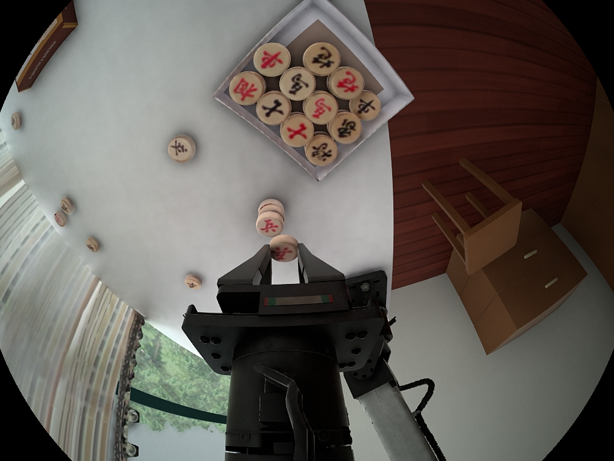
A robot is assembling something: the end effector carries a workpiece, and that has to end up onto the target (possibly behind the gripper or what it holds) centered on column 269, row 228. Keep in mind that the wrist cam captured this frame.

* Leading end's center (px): (284, 244)
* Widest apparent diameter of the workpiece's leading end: 30 px
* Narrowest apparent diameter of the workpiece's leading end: 21 px
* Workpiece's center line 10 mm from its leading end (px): (284, 253)
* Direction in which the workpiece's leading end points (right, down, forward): [-0.08, -0.66, 0.75]
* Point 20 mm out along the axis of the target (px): (268, 242)
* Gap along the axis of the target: 22.9 mm
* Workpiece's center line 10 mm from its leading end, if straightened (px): (284, 252)
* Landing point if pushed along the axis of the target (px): (283, 228)
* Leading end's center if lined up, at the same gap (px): (268, 244)
